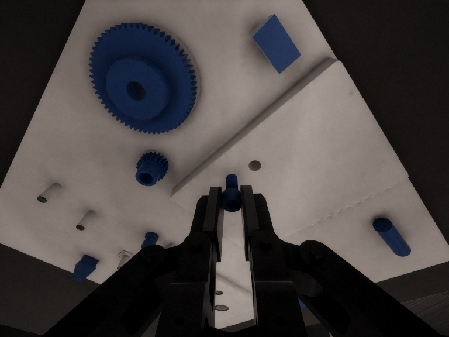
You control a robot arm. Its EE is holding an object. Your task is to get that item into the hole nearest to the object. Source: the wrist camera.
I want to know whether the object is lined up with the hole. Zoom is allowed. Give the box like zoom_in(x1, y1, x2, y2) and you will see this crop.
zoom_in(180, 140, 280, 240)
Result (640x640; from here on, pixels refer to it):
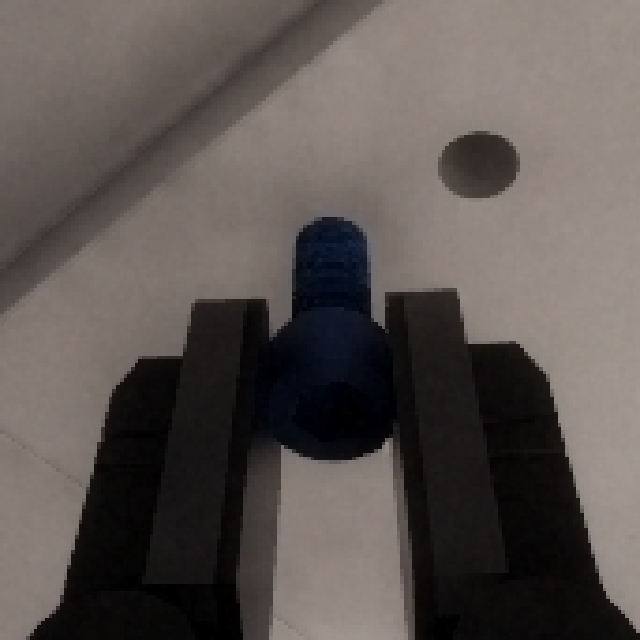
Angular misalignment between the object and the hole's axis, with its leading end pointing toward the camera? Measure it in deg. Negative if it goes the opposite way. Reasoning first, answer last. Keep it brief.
If it were straight, the object would be seen about 38° from end-on
It's seen about 33° from end-on
Its back end leans 38 - 33 = 5° toward the camera, so its leading end points away from the camera
So: -5
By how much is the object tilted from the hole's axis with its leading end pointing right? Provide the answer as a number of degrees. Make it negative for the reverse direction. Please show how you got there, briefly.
Leading end at x=330, y=245
20 mm back along its center line: x=329, y=356
If it were straight, that would be at x=326, y=368
The difference has a component of 3.6 px right
At about 10.01 px/mm, that's 3.6 / 10.01 = 0.4 mm
Its back end leans asin(0.4 / 20) = 1° that way, so its leading end points left
So: -1
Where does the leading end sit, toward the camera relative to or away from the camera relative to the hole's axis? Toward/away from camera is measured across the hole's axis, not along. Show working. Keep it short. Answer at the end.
Leading end at x=330, y=245, hole at x=478, y=166
Gap along the axis ≈ 6.3 mm
Pushed straight in, it lands at x=332, y=212
Its miss has a component of 39.3 px away from the camera
Scale that way ≈ 7.09 px/mm
Offset = 39.3 / 7.09 = 5.5 mm
So: Away
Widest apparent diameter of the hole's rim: 80 px
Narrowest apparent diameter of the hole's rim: 65 px
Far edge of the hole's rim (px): x=478, y=199
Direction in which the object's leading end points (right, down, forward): [0.04, -0.51, 0.86]
